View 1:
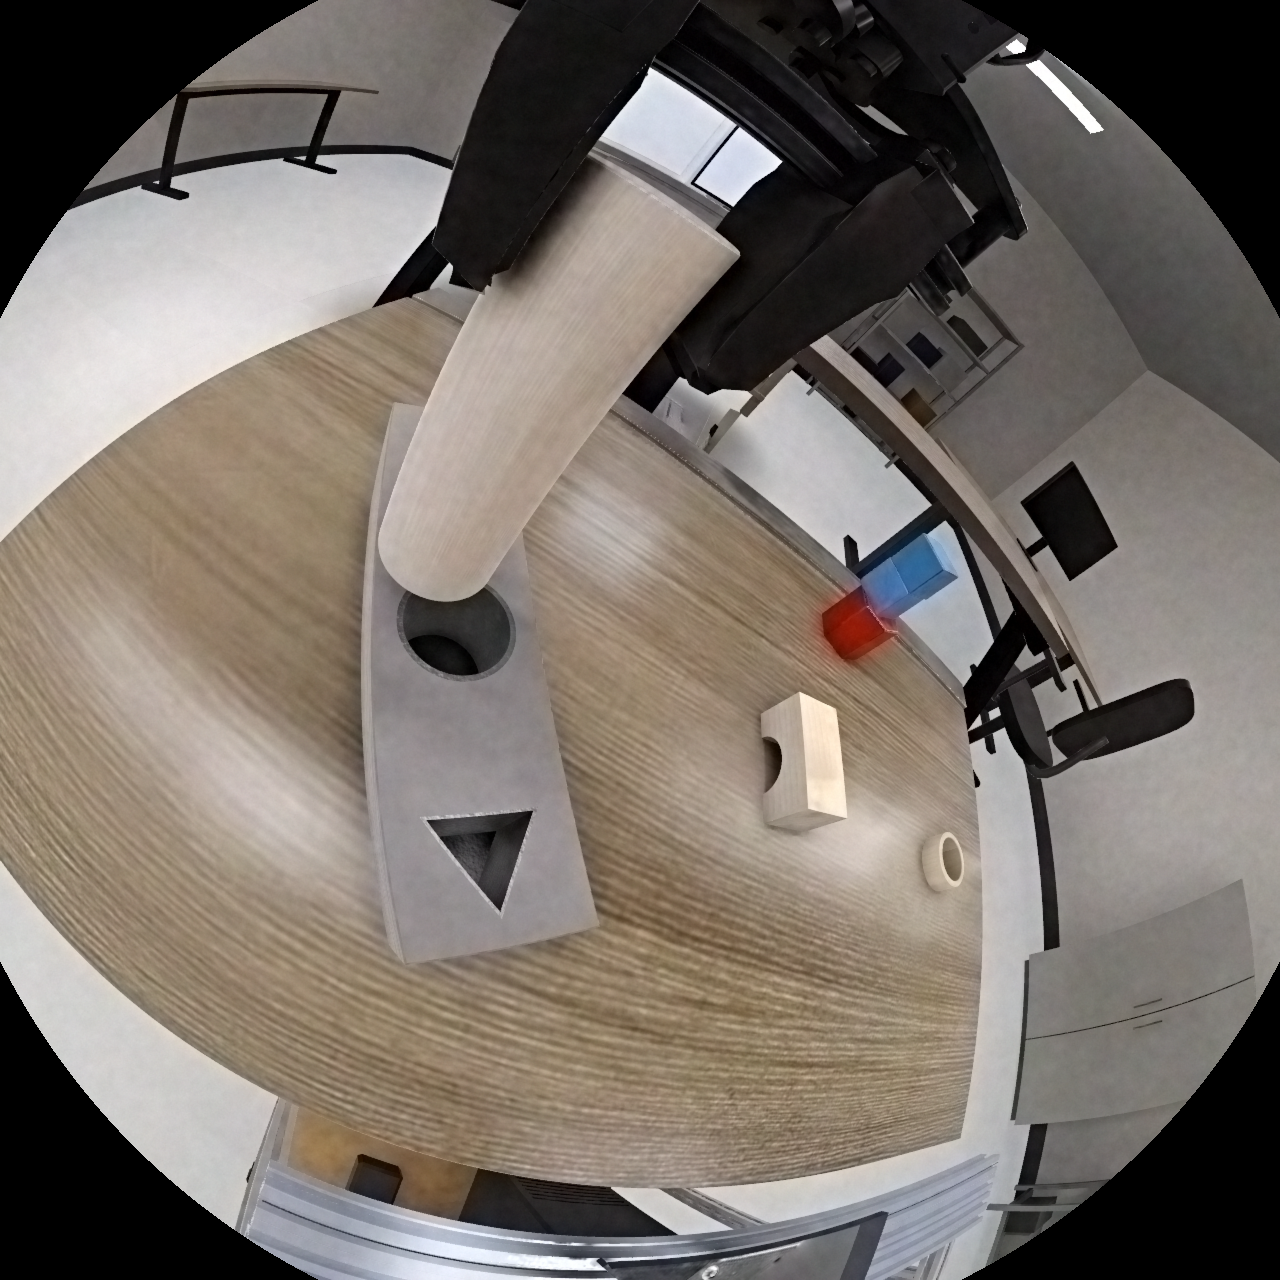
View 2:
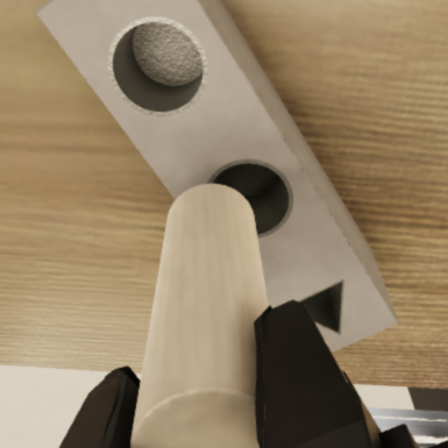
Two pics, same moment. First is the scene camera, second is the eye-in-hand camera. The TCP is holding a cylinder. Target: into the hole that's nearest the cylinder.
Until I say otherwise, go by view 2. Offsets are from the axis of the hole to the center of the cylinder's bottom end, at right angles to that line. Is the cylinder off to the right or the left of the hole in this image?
The left
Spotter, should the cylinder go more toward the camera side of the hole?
No
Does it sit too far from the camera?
No.
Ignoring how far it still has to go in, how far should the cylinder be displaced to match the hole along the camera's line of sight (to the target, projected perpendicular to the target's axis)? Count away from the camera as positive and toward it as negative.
+1.0 mm
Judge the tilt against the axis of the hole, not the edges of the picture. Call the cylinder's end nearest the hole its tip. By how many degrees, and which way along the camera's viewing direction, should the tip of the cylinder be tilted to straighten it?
1.9° toward the camera
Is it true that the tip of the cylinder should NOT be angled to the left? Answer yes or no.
yes
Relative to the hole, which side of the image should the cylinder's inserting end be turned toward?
Right
